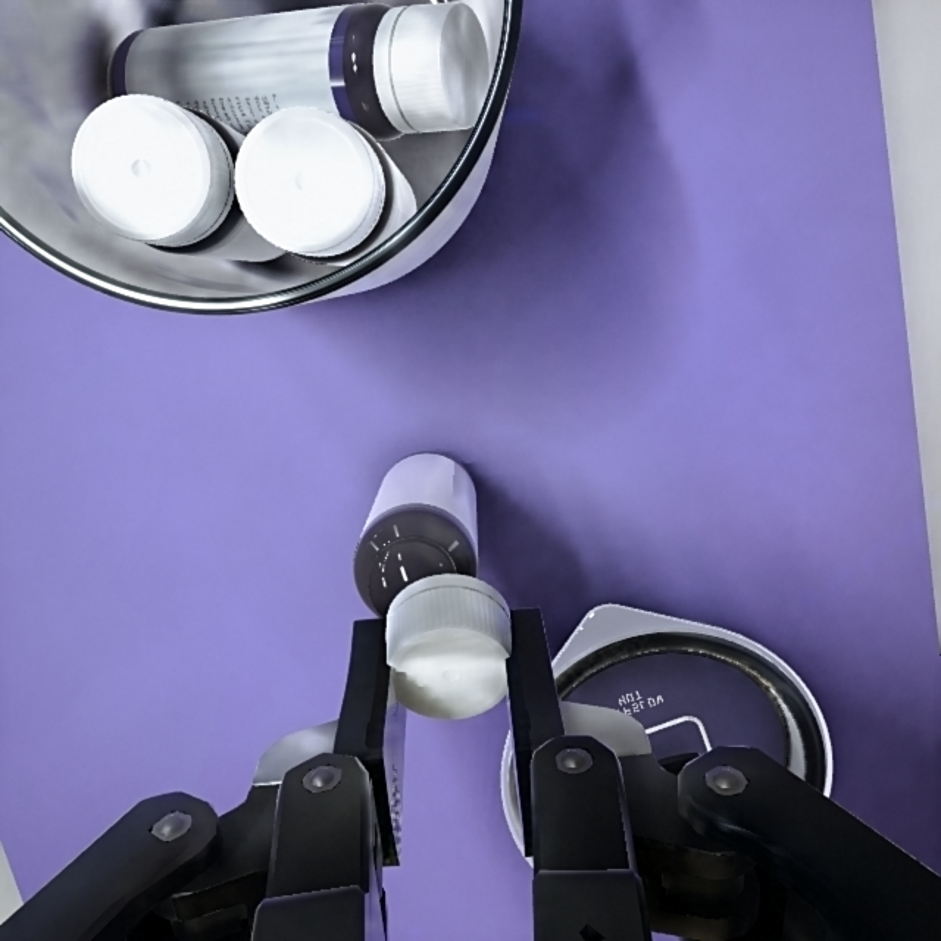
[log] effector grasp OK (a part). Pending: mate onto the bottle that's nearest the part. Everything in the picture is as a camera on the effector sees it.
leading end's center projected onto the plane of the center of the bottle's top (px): [449, 606]
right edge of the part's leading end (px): [509, 623]
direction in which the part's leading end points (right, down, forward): [-0.04, -0.54, 0.84]
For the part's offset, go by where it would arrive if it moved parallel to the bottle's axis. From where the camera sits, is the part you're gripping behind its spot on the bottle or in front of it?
Behind
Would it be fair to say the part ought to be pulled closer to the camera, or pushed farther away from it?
pulled
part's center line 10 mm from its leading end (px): [450, 661]
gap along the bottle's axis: 0.0069 m
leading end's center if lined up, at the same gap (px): [410, 600]
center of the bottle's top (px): [412, 587]
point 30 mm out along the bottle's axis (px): [401, 654]
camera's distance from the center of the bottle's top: 16.9 cm
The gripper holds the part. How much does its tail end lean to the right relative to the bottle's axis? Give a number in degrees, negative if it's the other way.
4
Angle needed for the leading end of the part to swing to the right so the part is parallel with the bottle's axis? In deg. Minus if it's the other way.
4
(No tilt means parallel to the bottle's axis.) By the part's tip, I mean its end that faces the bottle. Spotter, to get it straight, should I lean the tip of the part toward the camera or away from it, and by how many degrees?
Away from the camera, 20°
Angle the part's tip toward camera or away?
away
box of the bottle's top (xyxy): [368, 544, 456, 628]
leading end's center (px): [448, 620]
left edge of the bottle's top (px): [368, 582]
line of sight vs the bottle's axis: 20 degrees
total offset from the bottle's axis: 0.0077 m
